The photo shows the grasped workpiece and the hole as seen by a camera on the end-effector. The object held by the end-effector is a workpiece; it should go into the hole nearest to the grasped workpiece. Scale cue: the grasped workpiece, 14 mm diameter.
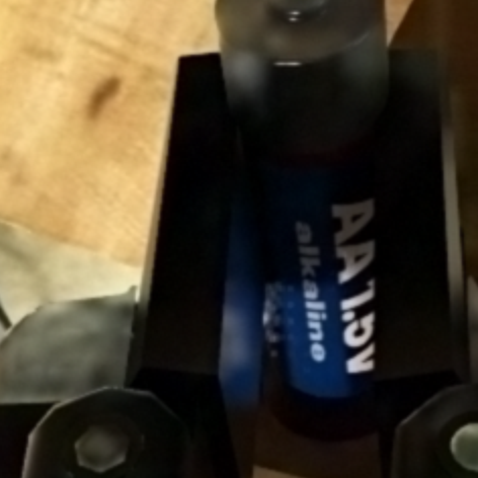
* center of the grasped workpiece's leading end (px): [334, 344]
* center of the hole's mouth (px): [340, 378]
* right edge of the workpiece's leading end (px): [400, 333]
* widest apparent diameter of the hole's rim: 155 px
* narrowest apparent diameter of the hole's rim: 120 px
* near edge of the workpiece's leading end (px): [345, 399]
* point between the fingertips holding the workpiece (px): [318, 122]
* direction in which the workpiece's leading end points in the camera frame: [0.09, 0.64, 0.76]
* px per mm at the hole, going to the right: 9.5
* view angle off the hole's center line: 40°
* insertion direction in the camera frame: [0.15, 0.71, 0.69]
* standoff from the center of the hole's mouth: 3.5 mm
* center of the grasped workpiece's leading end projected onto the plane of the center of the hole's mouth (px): [338, 365]
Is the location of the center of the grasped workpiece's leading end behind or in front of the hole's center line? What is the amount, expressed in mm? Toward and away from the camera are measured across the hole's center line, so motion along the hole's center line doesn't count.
behind, 1.8 mm
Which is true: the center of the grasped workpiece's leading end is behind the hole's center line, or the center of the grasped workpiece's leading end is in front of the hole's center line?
behind
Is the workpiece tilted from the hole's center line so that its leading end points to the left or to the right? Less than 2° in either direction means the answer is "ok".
left
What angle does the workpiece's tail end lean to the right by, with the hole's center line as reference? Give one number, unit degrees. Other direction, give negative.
+3
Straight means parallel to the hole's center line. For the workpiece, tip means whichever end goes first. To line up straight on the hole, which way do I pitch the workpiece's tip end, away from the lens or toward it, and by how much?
Toward the lens, 6°
